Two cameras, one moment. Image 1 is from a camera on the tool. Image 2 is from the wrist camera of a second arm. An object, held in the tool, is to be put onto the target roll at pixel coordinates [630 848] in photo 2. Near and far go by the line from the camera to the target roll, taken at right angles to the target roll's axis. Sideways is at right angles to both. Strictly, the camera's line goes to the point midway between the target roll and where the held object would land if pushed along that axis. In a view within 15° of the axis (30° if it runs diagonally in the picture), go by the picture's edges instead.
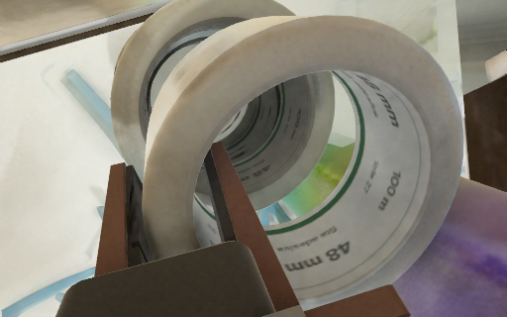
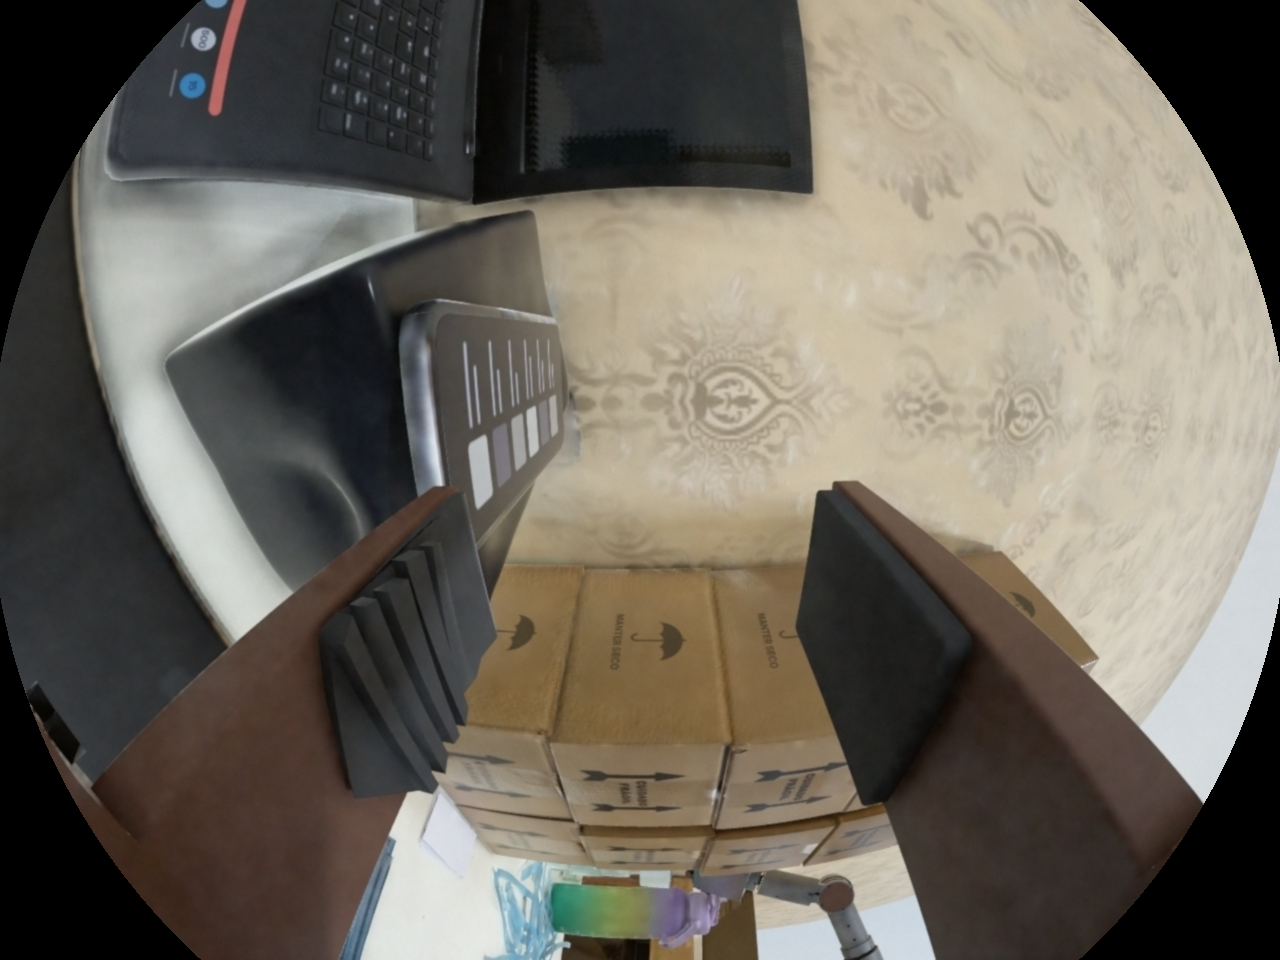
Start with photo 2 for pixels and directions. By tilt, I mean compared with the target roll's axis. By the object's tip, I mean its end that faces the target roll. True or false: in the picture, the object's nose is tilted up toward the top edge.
True

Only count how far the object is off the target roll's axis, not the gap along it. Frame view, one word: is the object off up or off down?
down

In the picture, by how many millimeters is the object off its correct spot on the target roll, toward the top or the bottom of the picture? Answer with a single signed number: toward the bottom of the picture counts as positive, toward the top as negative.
+17.5 mm

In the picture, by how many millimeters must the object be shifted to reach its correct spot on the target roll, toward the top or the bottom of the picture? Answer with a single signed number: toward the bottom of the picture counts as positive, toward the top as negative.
-17.5 mm

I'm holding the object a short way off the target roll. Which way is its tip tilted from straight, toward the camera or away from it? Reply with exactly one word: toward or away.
away

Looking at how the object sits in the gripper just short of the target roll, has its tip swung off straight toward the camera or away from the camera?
Its tip has swung 4° away from the camera.

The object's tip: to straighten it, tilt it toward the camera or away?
Toward, by 4°.
